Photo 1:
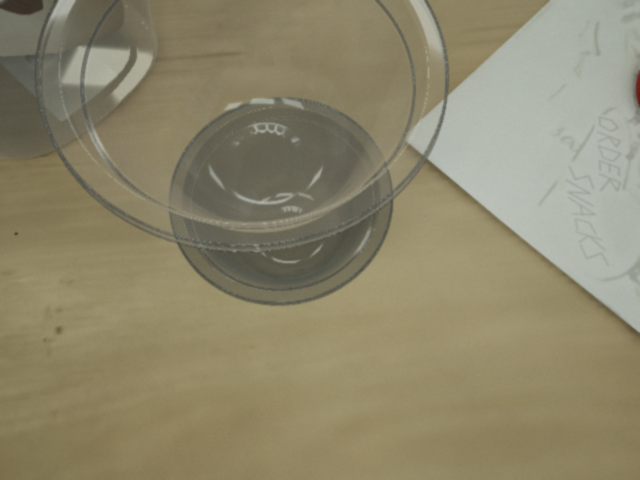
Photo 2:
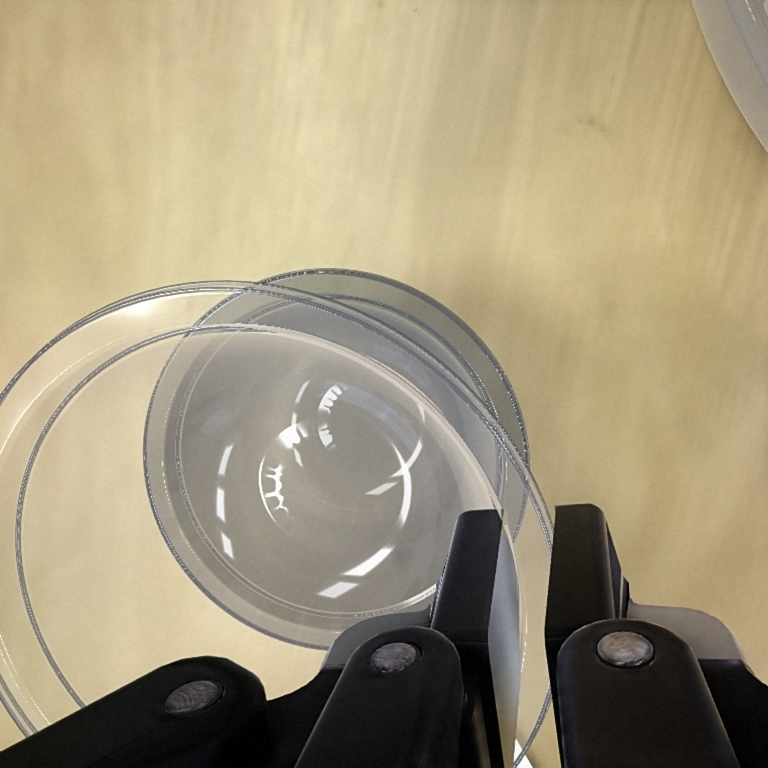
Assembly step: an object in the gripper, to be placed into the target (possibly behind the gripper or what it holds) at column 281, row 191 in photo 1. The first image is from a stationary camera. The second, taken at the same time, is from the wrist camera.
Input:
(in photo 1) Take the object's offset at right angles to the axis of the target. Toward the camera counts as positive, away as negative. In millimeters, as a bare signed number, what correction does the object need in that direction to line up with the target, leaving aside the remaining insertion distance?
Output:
4.3
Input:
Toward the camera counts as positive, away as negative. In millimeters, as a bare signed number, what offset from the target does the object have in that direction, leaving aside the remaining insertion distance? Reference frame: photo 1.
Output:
-4.3
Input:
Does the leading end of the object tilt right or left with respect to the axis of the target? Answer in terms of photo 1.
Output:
left
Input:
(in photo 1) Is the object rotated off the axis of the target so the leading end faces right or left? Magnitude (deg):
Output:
left, 3°
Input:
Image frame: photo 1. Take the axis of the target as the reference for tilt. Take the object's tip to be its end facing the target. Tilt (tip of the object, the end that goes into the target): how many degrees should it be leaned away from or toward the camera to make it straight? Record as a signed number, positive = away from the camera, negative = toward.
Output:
-3°
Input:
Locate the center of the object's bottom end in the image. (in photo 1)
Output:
[266, 158]
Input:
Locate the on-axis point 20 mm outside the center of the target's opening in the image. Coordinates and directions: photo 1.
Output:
[276, 168]
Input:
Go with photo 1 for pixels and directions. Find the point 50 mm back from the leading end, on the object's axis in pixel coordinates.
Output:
[252, 62]
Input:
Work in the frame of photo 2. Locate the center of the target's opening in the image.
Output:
[328, 469]
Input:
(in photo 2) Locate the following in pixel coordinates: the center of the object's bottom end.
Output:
[327, 485]
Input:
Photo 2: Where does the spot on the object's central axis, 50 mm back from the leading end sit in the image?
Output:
[245, 593]
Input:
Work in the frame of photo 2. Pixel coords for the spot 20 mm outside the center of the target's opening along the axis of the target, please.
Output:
[309, 493]
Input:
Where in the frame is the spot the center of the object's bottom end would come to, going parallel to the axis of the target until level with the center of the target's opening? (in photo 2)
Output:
[346, 459]
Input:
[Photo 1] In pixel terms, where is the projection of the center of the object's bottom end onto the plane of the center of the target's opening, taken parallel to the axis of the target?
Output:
[273, 183]
